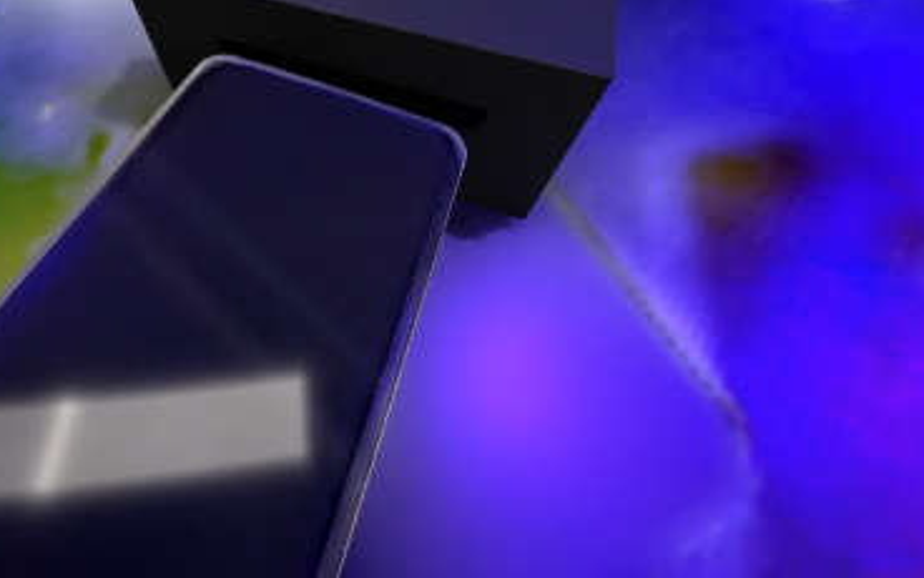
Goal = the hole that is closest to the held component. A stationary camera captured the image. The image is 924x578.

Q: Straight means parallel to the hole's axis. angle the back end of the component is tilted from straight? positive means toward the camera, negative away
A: +2°
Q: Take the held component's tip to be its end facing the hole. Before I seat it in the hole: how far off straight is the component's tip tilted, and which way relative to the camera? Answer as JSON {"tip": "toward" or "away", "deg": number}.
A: {"tip": "away", "deg": 2}
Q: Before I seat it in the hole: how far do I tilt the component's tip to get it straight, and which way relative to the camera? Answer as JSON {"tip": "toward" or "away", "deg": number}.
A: {"tip": "toward", "deg": 2}
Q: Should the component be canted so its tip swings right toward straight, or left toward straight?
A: Left
